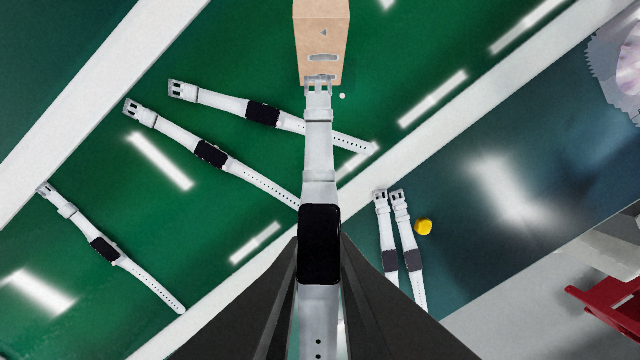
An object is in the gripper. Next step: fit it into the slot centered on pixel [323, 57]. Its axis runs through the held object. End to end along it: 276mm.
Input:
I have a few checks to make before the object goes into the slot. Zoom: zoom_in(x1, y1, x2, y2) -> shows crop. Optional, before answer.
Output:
zoom_in(220, 0, 400, 180)
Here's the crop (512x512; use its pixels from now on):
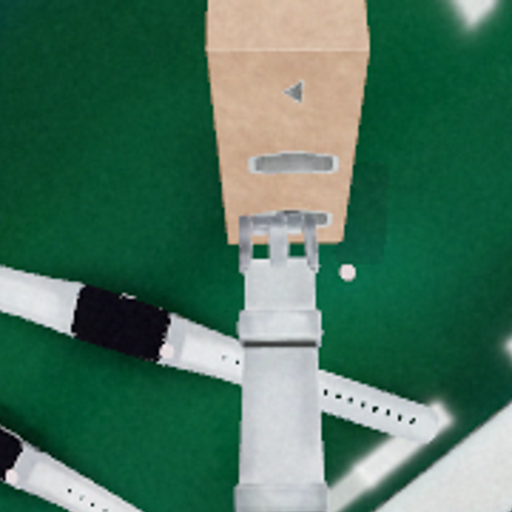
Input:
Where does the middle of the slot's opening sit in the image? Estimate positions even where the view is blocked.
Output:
x=293, y=162
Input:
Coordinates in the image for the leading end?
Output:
x=277, y=214
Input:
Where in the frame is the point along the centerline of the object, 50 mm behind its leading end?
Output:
x=276, y=379
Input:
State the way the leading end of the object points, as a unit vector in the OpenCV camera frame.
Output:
[0.00, -0.95, 0.31]
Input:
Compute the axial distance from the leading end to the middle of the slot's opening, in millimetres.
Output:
30.6 mm
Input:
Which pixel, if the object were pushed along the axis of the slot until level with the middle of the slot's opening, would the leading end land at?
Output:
x=275, y=129
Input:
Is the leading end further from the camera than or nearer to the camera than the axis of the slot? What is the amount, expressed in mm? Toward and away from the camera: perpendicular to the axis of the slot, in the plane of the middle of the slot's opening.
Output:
nearer, 10.9 mm
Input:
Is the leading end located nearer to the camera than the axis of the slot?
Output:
yes
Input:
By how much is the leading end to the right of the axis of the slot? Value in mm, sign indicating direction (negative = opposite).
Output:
-5.0
